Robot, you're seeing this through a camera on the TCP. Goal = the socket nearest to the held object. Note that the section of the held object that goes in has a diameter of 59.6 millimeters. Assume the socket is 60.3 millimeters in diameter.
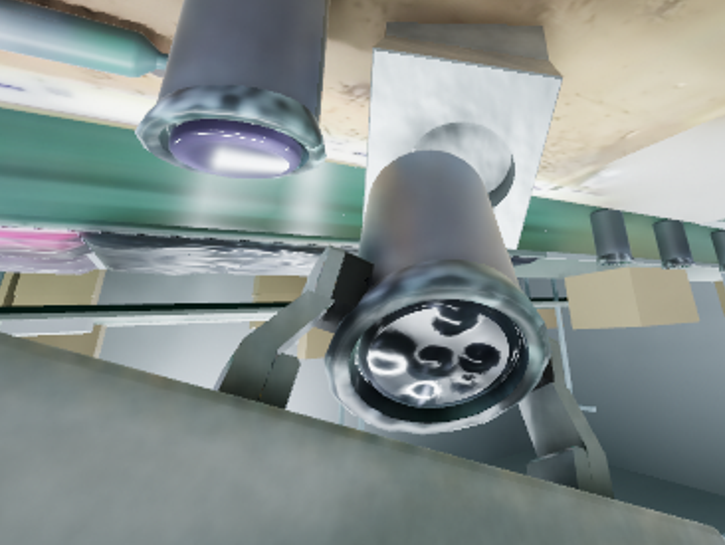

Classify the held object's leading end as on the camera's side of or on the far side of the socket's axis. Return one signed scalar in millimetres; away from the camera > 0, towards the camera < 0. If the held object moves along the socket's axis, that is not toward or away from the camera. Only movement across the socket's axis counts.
5

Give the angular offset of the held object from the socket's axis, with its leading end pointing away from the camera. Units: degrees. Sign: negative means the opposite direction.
1

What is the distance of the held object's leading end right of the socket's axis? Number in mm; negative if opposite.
-16

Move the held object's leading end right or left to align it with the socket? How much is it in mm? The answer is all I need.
Right, 16 mm

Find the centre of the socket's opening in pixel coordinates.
(461, 172)

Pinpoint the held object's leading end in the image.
(427, 200)

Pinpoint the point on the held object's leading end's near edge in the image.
(431, 148)

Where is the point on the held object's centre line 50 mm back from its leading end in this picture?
(433, 265)

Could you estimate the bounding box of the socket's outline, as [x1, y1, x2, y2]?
[407, 122, 514, 217]

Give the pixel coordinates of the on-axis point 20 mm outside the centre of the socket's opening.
(460, 190)

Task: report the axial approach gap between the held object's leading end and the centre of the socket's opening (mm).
25 mm

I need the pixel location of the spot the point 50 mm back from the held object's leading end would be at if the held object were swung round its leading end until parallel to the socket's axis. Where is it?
(417, 266)

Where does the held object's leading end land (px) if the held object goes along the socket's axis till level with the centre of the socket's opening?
(431, 177)
